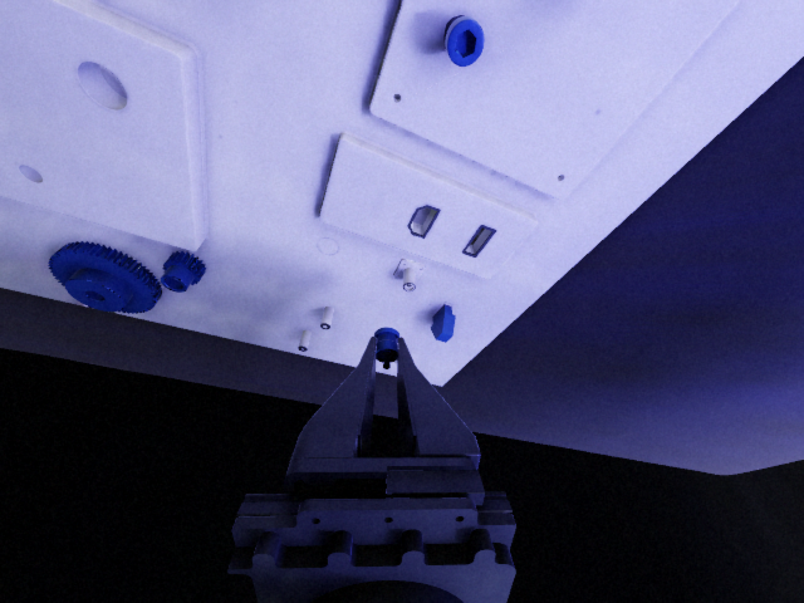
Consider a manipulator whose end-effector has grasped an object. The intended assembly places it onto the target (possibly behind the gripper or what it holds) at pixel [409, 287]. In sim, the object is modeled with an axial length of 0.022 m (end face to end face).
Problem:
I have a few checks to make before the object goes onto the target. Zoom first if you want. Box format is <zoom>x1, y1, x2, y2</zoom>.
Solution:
<zoom>330, 230, 490, 390</zoom>
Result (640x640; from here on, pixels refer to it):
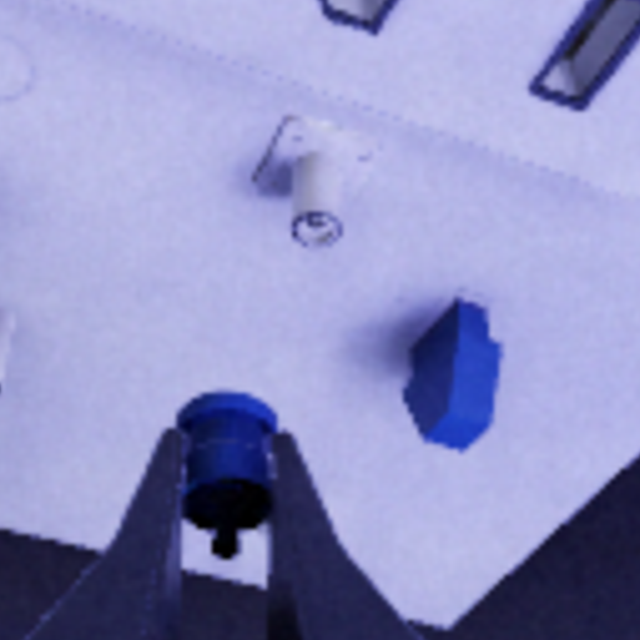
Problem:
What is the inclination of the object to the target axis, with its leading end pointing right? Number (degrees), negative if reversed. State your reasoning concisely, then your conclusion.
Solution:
Leading end at [226, 420]
20 mm back along its center line: [223, 540]
If it were straight, that would be at [219, 543]
The difference has a component of 3.9 px right
At about 7.58 px/mm, that's 3.9 / 7.58 = 0.5 mm
Its tail end leans asin(0.5 / 20) = 1° that way, so its leading end points left
=> -1
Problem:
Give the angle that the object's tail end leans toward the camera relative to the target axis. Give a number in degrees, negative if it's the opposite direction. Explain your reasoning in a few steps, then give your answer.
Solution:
If it were straight, the object would be seen about 54° from end-on
It's seen about 52° from end-on
Its tail end leans 54 - 52 = 2° toward the camera, so its leading end points away from the camera
=> 2
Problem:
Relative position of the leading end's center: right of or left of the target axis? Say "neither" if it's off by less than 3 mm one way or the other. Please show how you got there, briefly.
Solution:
Leading end at [226, 420], target at [316, 231]
Gap along the axis ≈ 40.2 mm
Pushed straight on, it lands at [238, 222]
Its miss has a component of 77.6 px left
Scale that way ≈ 6.08 px/mm
Offset = 77.6 / 6.08 = 12.8 mm
=> Left
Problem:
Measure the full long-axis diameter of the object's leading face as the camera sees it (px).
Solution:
102 px
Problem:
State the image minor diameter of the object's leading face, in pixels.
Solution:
63 px
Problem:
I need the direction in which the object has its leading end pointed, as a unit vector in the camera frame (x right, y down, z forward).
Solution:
[-0.01, -0.72, 0.70]
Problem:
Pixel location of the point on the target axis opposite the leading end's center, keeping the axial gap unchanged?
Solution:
[315, 429]
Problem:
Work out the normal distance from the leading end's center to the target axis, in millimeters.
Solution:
12.9 mm
